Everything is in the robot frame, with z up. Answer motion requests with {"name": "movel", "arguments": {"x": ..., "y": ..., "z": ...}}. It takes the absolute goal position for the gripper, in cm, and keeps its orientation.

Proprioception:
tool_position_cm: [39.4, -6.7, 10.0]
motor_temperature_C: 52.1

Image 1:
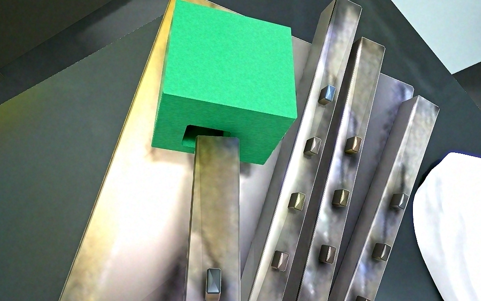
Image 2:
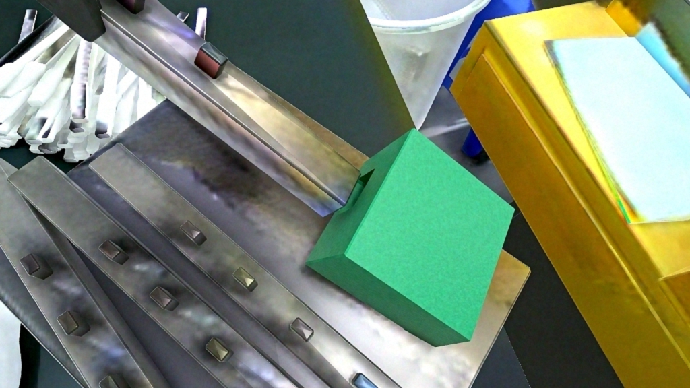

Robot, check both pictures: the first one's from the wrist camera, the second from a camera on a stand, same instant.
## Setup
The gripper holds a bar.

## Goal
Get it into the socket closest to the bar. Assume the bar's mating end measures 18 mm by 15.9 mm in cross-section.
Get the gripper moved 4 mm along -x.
{"name": "movel", "arguments": {"x": 39.0, "y": -6.7, "z": 10.0}}
